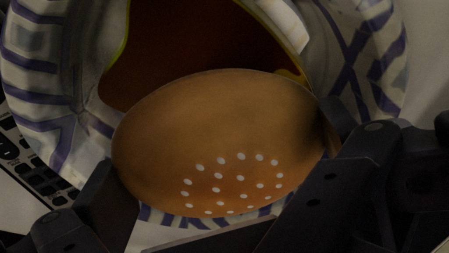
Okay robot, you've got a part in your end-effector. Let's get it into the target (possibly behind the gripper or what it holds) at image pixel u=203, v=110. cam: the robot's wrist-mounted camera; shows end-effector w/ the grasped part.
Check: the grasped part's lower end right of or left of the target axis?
right
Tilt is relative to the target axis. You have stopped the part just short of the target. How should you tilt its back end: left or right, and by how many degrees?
Left, 9°
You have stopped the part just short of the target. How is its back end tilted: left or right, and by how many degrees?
Right, 9°
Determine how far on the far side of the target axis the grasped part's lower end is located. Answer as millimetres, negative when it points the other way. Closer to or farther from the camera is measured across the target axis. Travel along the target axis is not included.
-2.3
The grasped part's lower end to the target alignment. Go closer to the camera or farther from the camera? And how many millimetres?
farther, 2.3 mm
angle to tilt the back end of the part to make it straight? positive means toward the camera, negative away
+9°
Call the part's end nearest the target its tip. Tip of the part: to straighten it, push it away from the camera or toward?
Away
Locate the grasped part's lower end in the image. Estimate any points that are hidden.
[219, 137]
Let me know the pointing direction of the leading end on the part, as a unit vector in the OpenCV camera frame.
[-0.16, -0.76, 0.63]
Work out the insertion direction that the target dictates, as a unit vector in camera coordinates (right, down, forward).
[0.00, -0.66, 0.75]
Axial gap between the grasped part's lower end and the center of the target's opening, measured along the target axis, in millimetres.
17.0 mm
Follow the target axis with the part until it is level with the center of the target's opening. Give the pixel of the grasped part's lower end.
[219, 106]
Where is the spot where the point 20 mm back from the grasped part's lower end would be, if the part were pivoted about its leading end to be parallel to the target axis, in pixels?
[218, 179]
